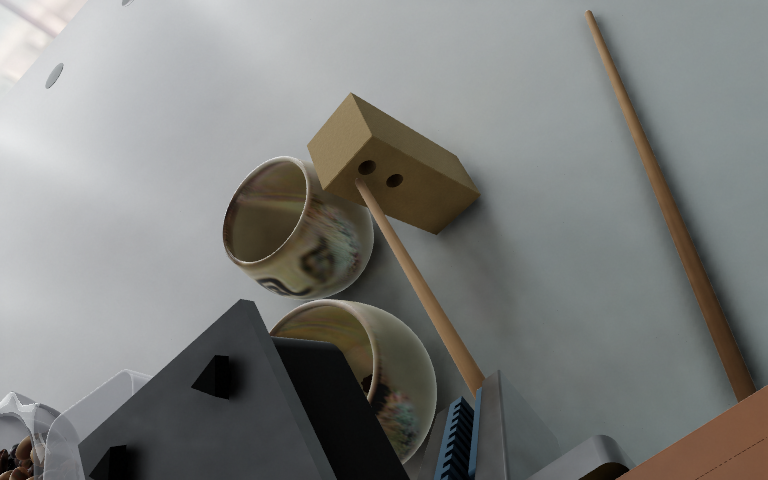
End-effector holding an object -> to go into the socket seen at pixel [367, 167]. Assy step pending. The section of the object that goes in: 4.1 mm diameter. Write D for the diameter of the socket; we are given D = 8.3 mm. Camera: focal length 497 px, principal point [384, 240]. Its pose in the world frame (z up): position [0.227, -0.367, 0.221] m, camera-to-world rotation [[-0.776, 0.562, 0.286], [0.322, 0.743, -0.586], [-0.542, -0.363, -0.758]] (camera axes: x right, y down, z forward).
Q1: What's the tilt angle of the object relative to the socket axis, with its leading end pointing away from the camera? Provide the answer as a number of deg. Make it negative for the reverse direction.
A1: 6

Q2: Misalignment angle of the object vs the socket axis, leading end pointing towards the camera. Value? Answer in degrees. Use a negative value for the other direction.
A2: -6

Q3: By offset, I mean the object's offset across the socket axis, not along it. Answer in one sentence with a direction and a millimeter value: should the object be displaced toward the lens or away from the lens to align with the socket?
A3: It should be displaced 2 mm toward the lens.

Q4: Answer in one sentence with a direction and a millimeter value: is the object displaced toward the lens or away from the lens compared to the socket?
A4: It is displaced 2 mm away from the lens.

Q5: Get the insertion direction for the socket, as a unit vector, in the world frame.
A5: [0.00, -1.00, 0.00]

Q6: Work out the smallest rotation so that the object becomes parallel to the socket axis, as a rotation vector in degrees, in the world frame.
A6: [-4, 0, -6]

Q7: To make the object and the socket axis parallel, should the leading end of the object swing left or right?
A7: right

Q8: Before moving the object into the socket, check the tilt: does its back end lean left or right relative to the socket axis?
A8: right

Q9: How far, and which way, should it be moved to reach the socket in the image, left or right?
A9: 6 mm right

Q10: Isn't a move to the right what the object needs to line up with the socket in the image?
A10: Yes

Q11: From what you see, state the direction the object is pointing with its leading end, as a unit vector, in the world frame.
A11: [0.11, -0.99, -0.07]

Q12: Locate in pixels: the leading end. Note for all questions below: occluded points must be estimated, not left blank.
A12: [357, 179]

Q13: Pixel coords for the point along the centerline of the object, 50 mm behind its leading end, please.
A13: [402, 256]

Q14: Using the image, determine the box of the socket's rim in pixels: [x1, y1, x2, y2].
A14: [357, 160, 376, 175]

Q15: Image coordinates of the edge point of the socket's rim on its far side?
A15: [369, 173]

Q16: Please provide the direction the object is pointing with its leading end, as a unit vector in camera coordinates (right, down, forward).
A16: [-0.37, -0.65, 0.67]

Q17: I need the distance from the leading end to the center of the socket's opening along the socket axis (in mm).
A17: 2 mm

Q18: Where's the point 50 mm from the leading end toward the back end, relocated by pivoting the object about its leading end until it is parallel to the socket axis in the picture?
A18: [396, 268]

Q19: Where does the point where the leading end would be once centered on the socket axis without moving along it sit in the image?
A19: [368, 170]

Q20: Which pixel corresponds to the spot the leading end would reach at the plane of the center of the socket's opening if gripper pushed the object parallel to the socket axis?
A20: [356, 176]
